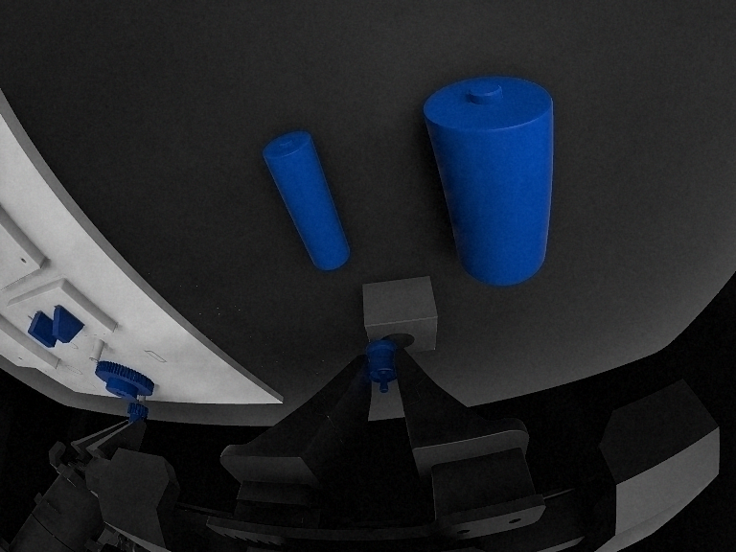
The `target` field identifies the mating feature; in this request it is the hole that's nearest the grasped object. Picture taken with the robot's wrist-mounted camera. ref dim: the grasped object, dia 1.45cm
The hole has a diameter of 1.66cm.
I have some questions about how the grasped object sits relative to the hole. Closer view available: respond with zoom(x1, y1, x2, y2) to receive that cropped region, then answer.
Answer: zoom(310, 320, 440, 450)
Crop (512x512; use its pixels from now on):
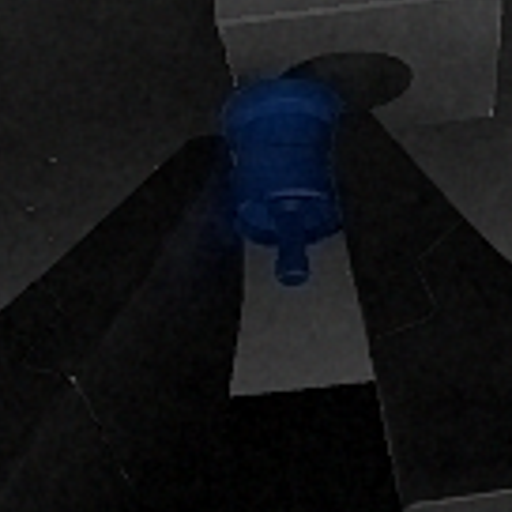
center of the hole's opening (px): (344, 84)
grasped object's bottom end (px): (282, 110)
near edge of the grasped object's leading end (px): (278, 75)
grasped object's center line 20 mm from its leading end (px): (292, 261)
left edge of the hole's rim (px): (275, 90)
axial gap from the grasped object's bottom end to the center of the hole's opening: 3.6 mm
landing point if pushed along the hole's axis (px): (280, 83)
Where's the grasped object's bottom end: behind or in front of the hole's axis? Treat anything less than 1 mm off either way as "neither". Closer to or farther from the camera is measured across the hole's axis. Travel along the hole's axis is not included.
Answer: in front
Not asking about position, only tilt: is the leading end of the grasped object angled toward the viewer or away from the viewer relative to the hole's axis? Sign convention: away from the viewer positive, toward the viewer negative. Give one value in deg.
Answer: +8
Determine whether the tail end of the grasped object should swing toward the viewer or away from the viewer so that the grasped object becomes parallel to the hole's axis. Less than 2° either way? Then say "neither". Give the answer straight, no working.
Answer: away
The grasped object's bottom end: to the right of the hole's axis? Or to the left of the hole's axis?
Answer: left
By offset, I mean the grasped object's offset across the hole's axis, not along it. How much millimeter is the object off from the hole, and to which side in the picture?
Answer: 7.5 mm to the left
